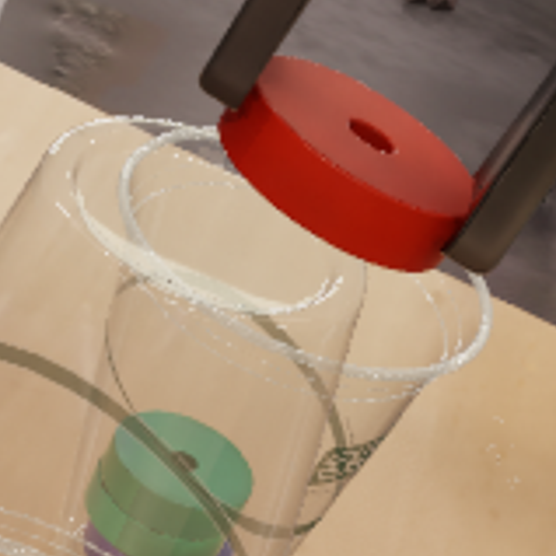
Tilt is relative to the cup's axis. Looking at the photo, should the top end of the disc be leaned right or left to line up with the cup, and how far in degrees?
Left, 8°
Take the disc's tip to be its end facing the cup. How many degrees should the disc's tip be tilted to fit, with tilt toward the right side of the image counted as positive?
8°
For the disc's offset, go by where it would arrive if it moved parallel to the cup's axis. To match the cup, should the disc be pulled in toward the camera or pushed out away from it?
Pushed out
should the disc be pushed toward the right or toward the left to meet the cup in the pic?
toward the left
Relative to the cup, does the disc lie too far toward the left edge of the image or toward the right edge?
It lies too far toward the right edge.
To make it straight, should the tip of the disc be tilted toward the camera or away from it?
The tip should be tilted 8° away from the camera.
